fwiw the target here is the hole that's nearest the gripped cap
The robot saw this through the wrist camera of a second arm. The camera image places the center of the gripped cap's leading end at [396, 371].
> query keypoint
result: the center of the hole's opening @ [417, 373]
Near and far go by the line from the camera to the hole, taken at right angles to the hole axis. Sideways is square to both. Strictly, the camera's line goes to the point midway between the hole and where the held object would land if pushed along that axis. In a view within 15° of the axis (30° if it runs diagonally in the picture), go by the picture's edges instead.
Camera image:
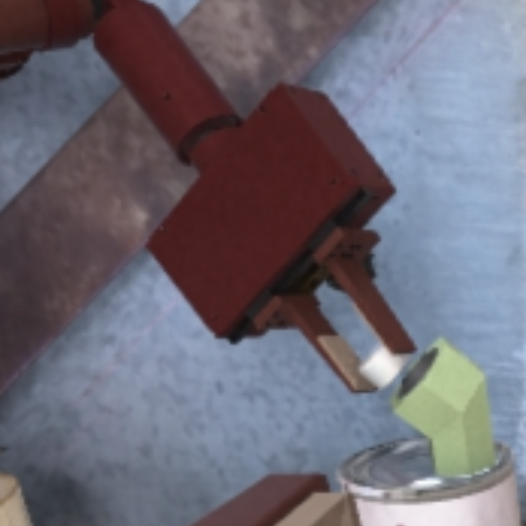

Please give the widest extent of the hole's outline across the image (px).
53 px

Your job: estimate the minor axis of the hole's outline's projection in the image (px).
12 px

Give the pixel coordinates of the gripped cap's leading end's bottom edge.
[379, 390]

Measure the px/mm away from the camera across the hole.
0.4

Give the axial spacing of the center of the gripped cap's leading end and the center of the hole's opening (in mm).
7.2 mm

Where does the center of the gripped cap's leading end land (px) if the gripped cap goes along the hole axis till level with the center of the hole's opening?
[405, 378]
